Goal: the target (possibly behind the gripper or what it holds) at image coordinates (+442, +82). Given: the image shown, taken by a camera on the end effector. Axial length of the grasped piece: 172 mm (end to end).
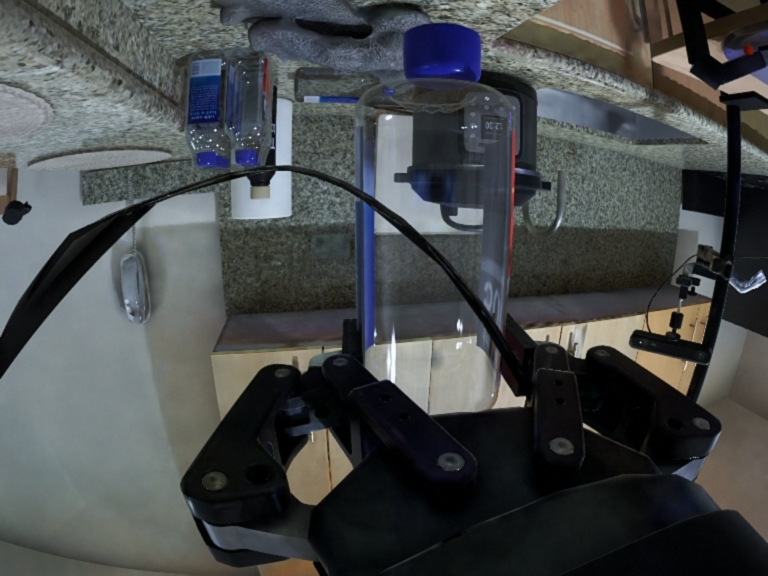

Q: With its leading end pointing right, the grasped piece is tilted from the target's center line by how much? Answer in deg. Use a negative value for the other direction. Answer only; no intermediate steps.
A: -1

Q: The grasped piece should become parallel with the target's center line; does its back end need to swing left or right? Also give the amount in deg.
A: 1° left

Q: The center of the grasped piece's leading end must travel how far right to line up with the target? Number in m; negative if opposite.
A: 0.004

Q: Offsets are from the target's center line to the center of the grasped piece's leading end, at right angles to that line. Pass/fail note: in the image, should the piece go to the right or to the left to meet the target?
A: To the right

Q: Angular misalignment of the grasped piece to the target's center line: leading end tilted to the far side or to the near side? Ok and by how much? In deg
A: 0°

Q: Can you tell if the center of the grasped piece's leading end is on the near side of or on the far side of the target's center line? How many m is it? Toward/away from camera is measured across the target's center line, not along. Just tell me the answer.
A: 0.006 m to the far side

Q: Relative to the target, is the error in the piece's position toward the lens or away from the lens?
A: Away from the lens

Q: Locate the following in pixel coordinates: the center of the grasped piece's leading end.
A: (432, 93)

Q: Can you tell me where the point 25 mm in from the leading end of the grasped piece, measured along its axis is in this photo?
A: (432, 151)

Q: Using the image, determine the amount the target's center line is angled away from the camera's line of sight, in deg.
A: 74

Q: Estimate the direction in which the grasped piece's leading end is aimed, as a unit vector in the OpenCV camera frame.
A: [0.00, -0.97, -0.25]

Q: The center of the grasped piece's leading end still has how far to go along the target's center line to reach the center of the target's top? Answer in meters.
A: 0.003 m

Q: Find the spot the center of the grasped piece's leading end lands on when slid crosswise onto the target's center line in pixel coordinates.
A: (442, 89)

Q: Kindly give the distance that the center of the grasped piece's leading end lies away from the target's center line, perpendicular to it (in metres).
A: 0.007
